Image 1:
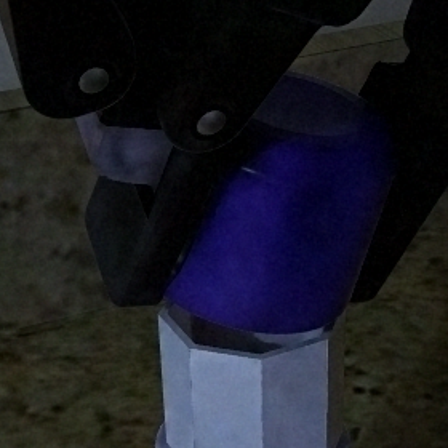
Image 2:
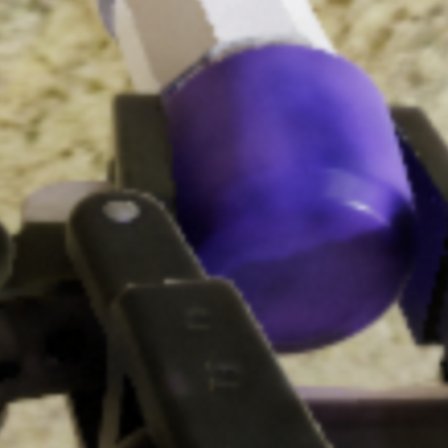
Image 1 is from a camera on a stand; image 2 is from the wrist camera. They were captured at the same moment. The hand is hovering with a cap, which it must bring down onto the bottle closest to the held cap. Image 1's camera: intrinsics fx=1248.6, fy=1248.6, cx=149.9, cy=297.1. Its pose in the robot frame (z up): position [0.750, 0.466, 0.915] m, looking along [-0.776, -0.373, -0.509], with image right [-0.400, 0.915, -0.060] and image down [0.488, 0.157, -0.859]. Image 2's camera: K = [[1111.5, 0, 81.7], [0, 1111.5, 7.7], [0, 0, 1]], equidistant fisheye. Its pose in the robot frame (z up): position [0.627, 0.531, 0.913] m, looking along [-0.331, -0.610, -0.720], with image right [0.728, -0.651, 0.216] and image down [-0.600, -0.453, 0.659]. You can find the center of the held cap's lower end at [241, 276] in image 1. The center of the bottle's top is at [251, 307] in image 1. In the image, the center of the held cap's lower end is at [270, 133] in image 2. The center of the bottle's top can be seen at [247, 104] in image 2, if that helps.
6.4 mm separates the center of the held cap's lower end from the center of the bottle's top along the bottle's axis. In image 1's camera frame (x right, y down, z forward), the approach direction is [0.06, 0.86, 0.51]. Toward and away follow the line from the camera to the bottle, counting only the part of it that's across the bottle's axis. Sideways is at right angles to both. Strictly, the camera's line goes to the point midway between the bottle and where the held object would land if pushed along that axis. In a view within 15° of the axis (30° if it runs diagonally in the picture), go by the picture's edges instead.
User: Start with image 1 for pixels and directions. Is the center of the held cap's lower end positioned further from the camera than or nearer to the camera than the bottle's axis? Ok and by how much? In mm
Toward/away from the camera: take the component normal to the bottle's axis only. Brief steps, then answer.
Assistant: Image 1: leading end at [241, 276], bottle at [251, 307]
Image 2: leading end at [270, 133], bottle at [247, 104]
Let g be the gap along the axis, d the offset away from image 1's camera, and s the offset to the right in image 1
s ≈ -1.5 mm
In image 1 it looks 5.1 mm out along the axis: 0.85 g + 0.52 d = 5.1
In image 2 it looks 1.5 mm across the axis (right is positive): -0.76 d - 0.65 s = 1.5
Solving: g = 6.4 mm, d = -0.7 mm
Final answer: 0.7 mm nearer
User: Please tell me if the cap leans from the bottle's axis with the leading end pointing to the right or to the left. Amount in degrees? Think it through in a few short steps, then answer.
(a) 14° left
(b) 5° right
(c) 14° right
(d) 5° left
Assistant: Leading end at [241, 276]
30 mm back along its center line: [285, 111]
If it were straight, that would be at [236, 107]
The difference has a component of 49.1 px to the right
At about 6.56 px/mm, that's 49.1 / 6.56 = 7.5 mm
Its back end leans asin(7.5 / 30) = 14° that way, so its leading end points to the left
Final answer: a
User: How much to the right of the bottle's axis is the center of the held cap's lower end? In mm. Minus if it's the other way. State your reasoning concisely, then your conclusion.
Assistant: Leading end at [241, 276], bottle at [251, 307]
Gap along the axis ≈ 6.4 mm
Pushed straight on, it lands at [242, 309]
Its miss has a component of 9.0 px to the left
Scale that way ≈ 5.96 px/mm
Offset = 9.0 / 5.96 = 1.5 mm
Final answer: -1.5
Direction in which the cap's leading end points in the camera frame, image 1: [-0.19, 0.84, 0.51]
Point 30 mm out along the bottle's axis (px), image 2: [313, 258]
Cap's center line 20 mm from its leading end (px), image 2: [287, 229]
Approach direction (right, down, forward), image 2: [-0.22, -0.66, 0.72]
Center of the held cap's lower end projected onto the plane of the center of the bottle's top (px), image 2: [257, 103]
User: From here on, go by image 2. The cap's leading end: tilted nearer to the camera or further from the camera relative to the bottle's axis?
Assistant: Further
